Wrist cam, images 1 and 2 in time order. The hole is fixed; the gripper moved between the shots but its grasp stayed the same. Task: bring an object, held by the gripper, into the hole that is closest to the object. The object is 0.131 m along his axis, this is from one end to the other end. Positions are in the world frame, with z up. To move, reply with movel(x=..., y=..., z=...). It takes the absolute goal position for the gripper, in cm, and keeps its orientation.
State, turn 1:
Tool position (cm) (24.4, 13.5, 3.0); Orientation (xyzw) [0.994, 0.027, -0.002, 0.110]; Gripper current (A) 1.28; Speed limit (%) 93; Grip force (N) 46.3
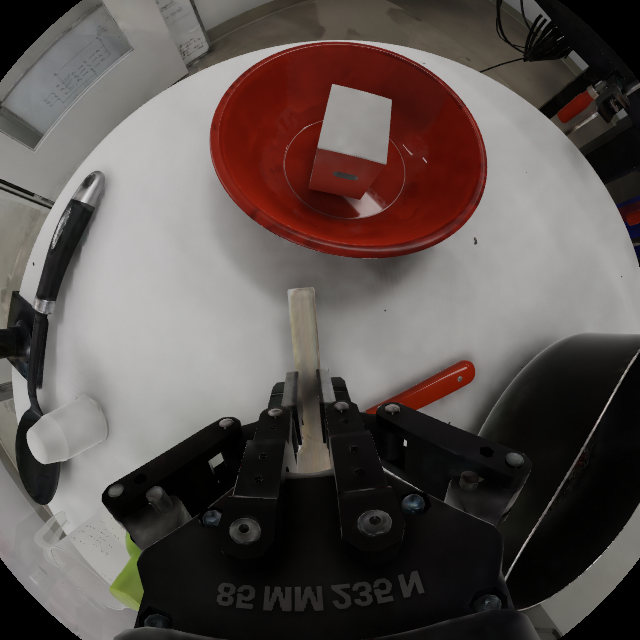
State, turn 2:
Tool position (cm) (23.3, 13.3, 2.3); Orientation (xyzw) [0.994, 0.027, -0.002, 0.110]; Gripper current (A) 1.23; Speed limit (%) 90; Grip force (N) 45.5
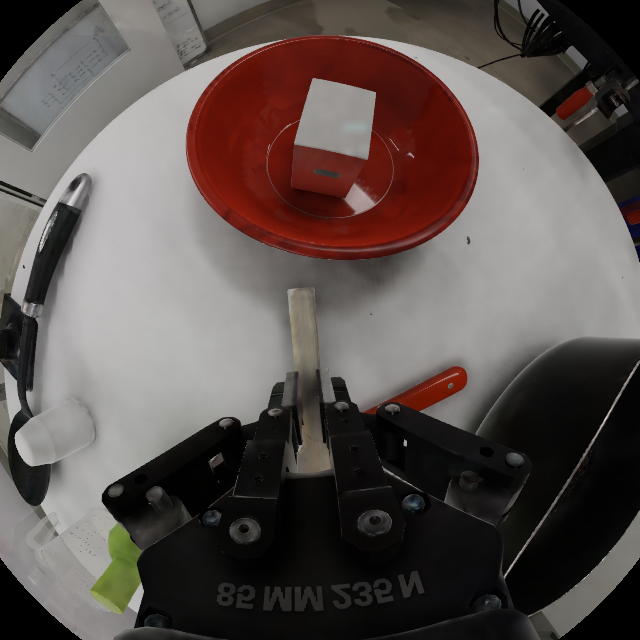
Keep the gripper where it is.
movel(x=23.3, y=13.3, z=2.3)
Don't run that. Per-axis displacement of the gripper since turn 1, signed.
(-1.1, -0.2, -0.7)
